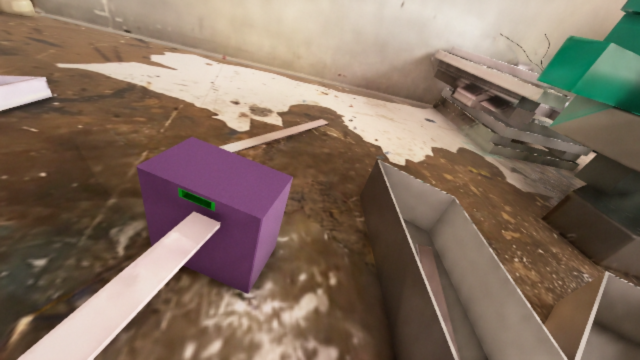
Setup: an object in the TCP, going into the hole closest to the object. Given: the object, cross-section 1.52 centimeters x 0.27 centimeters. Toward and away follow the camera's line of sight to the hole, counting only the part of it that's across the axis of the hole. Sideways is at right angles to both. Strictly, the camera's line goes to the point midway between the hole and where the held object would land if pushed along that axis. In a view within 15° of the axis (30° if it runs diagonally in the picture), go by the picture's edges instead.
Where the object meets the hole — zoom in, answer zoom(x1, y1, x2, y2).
zoom(100, 130, 270, 300)
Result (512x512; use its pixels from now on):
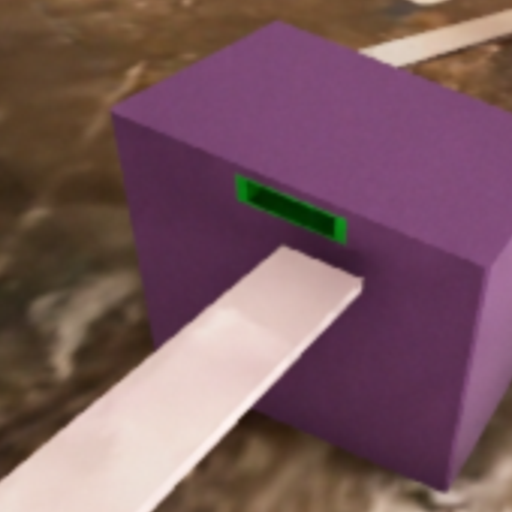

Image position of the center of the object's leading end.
[322, 268]

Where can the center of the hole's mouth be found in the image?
[290, 209]

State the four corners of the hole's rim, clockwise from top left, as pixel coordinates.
[246, 180], [335, 218], [335, 238], [247, 201]

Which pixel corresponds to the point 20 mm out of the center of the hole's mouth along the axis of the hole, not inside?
[202, 283]

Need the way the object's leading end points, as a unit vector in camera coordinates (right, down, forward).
[0.25, -0.46, 0.85]

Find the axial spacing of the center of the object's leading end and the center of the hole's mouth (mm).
5.2

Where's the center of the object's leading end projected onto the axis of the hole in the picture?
[270, 226]

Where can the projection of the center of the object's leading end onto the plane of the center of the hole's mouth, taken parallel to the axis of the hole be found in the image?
[340, 249]

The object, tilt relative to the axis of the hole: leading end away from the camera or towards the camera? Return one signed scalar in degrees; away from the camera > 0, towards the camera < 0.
2

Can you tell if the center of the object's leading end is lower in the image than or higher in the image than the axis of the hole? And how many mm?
10.8 mm lower

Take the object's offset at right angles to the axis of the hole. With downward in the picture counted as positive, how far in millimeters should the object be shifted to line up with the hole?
-10.8 mm

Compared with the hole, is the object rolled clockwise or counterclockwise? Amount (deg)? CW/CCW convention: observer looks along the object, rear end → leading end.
0°

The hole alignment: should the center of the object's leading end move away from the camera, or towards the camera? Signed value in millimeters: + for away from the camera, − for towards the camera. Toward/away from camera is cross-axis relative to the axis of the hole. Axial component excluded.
1.2

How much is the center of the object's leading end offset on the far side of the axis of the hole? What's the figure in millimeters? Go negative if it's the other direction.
-1.2
